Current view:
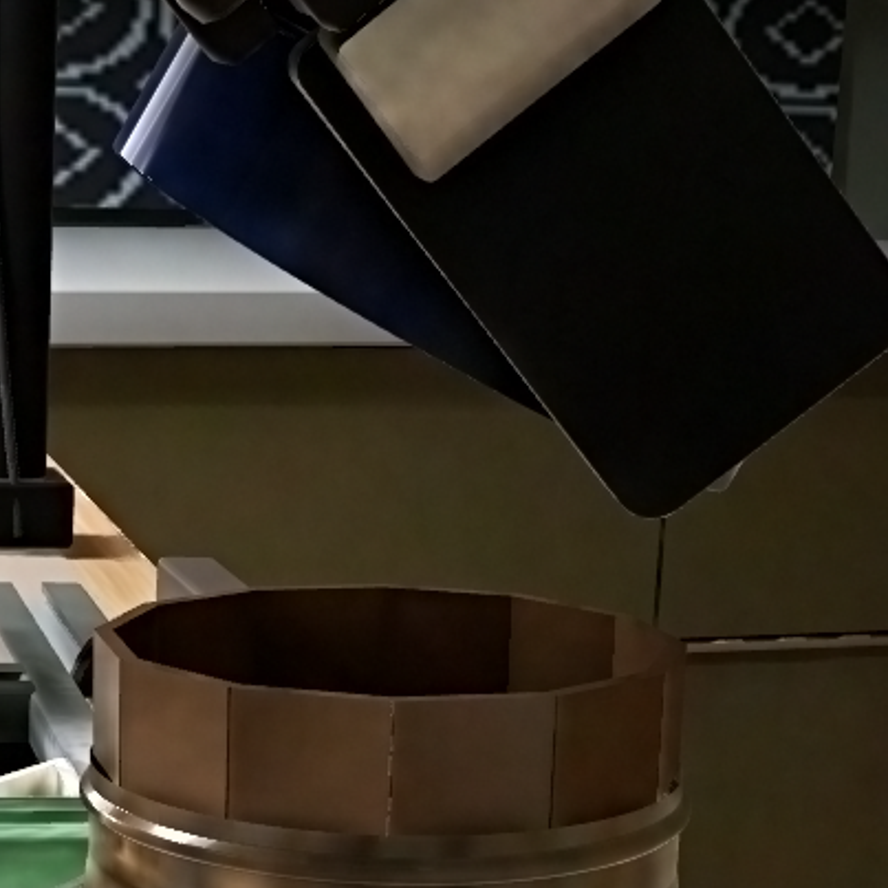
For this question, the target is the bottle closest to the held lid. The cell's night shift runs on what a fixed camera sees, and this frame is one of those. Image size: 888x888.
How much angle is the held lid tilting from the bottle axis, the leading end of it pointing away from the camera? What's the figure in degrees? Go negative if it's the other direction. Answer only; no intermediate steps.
1
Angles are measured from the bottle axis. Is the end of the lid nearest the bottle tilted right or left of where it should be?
left
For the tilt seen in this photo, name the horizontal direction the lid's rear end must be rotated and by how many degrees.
Left, 27°
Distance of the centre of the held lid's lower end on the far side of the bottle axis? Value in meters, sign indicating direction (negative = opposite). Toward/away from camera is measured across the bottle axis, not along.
-0.0022
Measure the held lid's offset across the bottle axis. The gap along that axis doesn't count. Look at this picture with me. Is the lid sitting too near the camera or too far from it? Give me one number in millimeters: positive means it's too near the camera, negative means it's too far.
+2.2 mm
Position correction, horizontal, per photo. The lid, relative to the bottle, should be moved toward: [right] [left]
Left
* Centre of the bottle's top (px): [388, 632]
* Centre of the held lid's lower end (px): [419, 316]
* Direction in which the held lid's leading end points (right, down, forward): [-0.47, 0.84, 0.28]
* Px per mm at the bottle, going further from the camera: 2.5
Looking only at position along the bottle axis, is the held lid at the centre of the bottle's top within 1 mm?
No
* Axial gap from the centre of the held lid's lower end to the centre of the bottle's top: 0.0239 m
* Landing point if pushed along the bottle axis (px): [402, 639]
